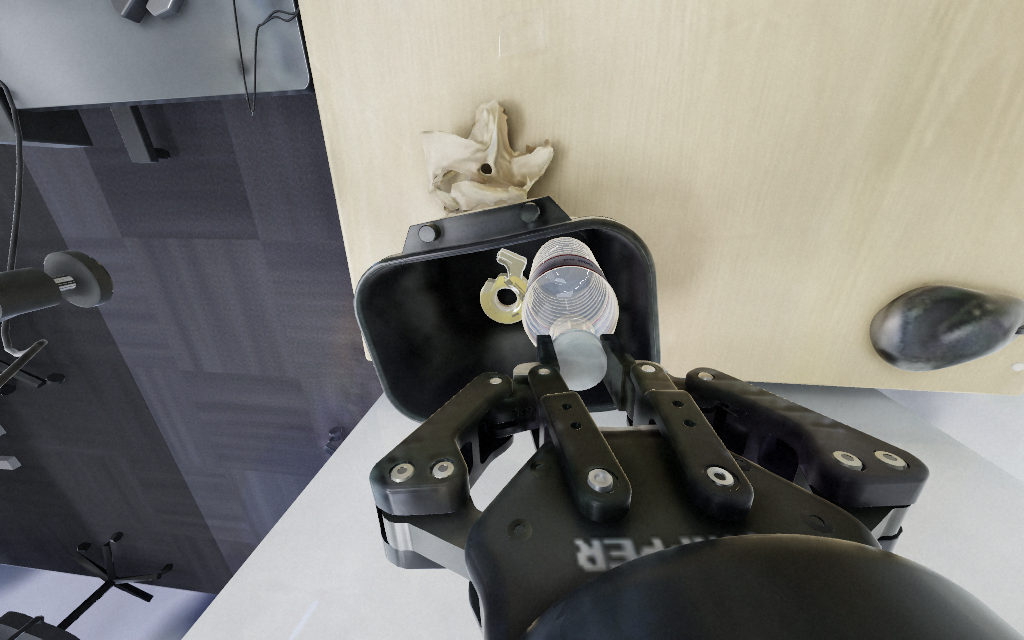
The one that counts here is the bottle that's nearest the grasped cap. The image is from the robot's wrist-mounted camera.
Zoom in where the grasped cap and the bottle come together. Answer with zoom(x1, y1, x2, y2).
zoom(520, 290, 630, 400)
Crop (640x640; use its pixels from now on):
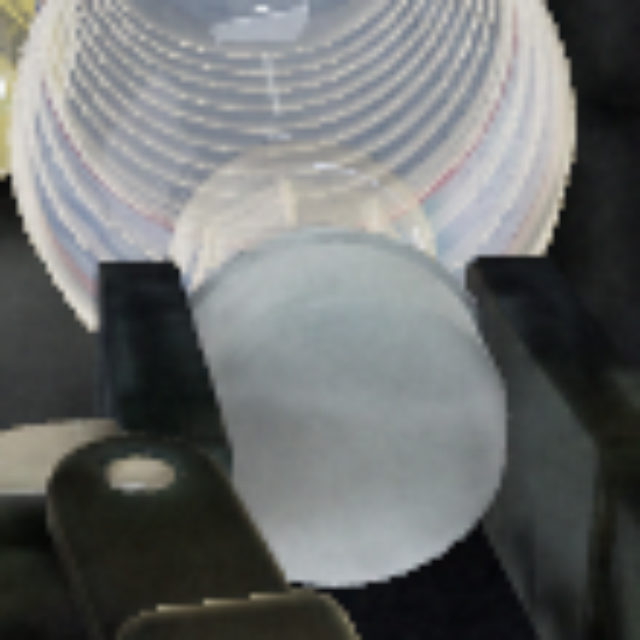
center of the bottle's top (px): (308, 324)
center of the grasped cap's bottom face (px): (321, 380)
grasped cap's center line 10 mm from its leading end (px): (342, 436)
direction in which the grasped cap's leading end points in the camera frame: [0.00, -0.36, 0.93]
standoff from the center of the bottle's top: 12 mm
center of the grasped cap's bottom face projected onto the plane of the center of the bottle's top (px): (313, 320)
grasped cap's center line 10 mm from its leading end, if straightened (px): (328, 438)

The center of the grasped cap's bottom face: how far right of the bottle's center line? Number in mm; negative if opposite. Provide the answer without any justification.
+1

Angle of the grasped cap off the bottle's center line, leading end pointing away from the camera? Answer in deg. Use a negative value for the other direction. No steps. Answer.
0

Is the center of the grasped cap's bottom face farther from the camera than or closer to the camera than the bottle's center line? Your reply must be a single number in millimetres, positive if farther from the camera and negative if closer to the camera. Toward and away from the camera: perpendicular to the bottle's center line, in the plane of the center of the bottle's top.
0
